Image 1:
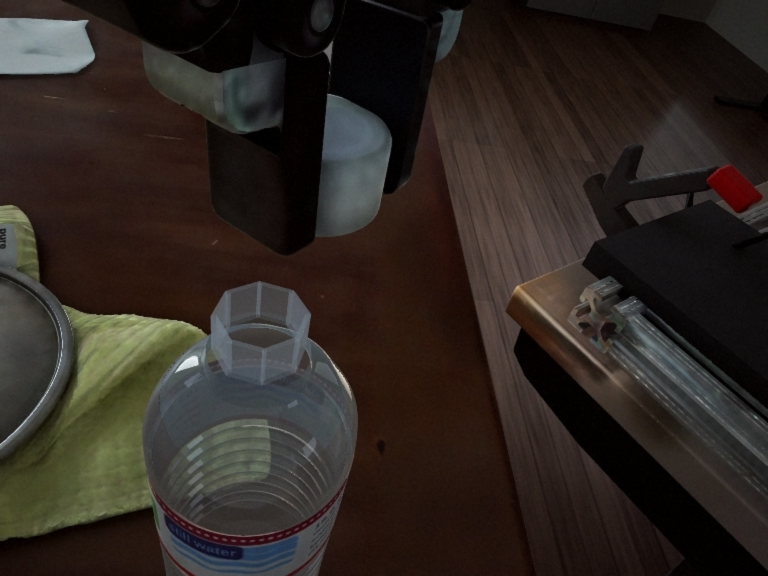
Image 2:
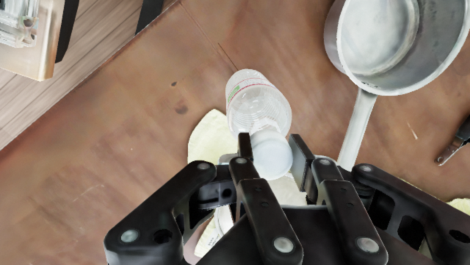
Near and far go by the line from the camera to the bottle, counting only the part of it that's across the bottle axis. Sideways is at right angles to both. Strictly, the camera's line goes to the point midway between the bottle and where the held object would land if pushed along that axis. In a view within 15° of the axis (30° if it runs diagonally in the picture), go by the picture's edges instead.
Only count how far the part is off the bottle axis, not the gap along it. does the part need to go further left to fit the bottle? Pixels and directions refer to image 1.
yes

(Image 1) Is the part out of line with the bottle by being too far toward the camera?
No
